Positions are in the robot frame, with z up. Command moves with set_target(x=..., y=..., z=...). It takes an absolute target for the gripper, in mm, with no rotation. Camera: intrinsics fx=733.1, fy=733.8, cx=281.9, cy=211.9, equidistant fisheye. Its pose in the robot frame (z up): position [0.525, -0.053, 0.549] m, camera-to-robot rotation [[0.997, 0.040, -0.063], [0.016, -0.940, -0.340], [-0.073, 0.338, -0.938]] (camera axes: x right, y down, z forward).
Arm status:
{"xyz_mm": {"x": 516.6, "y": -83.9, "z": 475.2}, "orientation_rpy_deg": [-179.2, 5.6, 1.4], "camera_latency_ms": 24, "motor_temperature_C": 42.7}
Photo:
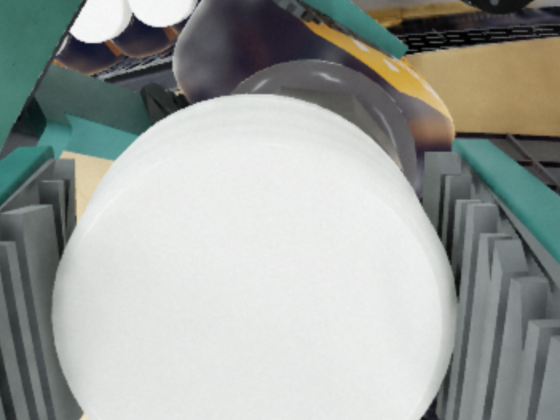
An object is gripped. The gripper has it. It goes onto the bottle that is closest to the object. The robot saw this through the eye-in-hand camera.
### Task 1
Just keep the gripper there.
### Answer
set_target(x=516.6, y=-83.9, z=475.2)

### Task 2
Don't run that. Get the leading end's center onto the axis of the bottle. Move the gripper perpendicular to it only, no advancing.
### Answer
set_target(x=521.0, y=-88.7, z=475.2)

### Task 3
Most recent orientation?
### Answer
[-179.2, 5.6, 1.4]
